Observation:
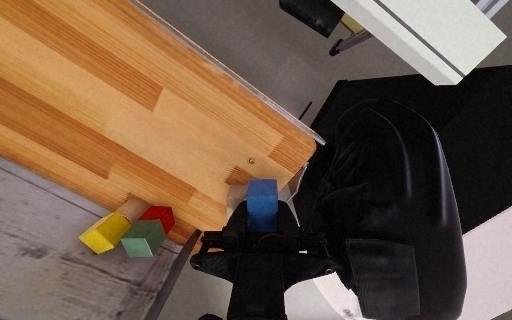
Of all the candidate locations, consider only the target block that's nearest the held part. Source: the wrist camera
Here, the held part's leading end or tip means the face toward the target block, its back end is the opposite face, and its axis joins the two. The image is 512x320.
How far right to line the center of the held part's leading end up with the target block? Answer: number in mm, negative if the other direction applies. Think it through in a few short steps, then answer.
Leading end at (264, 203), target block at (238, 219)
Gap along the axis ≈ 0.8 mm
Pushed straight on, it lands at (264, 202)
Its miss has a component of 22.8 px right
Scale that way ≈ 0.87 px/mm
Offset = 22.8 / 0.87 = 26.2 mm
Answer: -26.2

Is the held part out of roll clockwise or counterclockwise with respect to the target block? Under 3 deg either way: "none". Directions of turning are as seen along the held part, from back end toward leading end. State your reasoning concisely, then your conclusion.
Across its leading end, its midline runs from (251, 203) to (277, 203)
Matched to the target block, that would run from (251, 201) to (276, 204)
So it's rolled about 6° counterclockwise
Answer: Counterclockwise

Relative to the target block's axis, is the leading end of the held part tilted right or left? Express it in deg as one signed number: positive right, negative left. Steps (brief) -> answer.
Leading end at (264, 203)
20 mm back along its center line: (263, 215)
If it were straight, that would be at (263, 215)
The difference has a component of 0.3 px left
At about 1.01 px/mm, that's 0.3 / 1.01 = 0.3 mm
Its back end leans asin(0.3 / 20) = 1° that way, so its leading end points right
Answer: +1

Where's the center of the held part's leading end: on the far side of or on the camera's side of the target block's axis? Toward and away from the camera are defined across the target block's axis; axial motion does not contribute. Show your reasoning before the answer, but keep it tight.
Leading end at (264, 203), target block at (238, 219)
Gap along the axis ≈ 0.8 mm
Pushed straight on, it lands at (264, 202)
Its miss has a component of 20.2 px towards the camera
Scale that way ≈ 0.7 px/mm
Offset = 20.2 / 0.7 = 28.9 mm
Answer: Camera's side
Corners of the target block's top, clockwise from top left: (226, 196), (252, 199), (250, 240), (226, 237)
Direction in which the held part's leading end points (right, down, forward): [0.07, -0.38, 0.92]
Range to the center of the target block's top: 21.2 cm
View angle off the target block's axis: 43 deg
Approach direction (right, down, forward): [0.06, -0.39, 0.92]
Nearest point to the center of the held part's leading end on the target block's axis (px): (238, 220)
